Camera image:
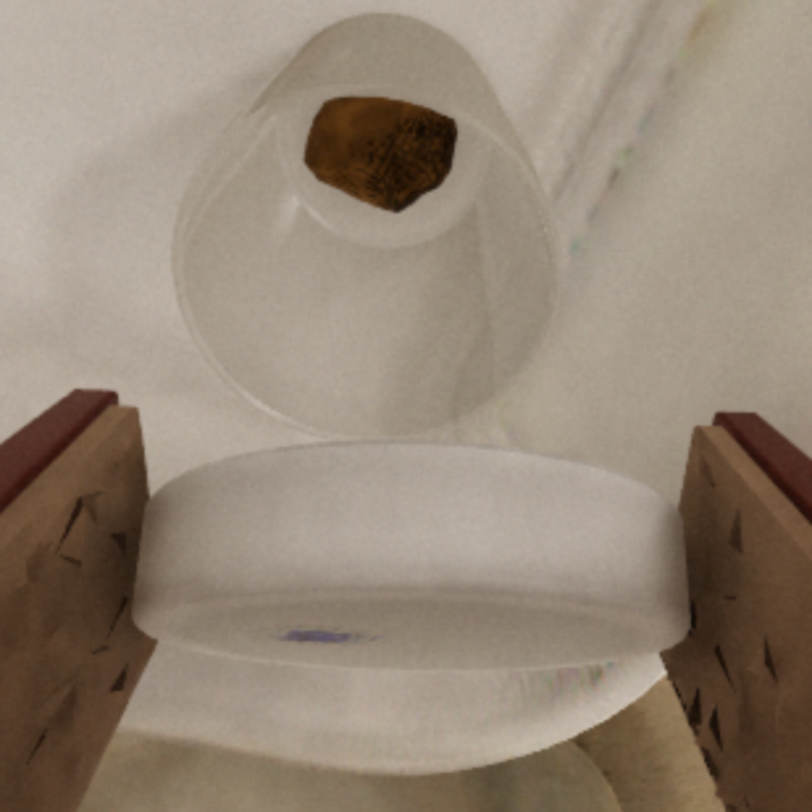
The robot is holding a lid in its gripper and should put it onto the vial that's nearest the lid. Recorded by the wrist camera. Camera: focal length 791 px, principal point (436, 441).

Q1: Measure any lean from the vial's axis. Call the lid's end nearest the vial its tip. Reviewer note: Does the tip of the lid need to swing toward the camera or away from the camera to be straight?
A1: The tip needs to swing 31° away from the camera.

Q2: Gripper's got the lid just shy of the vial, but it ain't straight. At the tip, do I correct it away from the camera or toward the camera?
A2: Away

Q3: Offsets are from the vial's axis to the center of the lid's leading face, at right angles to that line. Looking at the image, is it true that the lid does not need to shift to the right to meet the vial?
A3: Yes

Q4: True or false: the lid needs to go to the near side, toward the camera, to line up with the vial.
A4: True
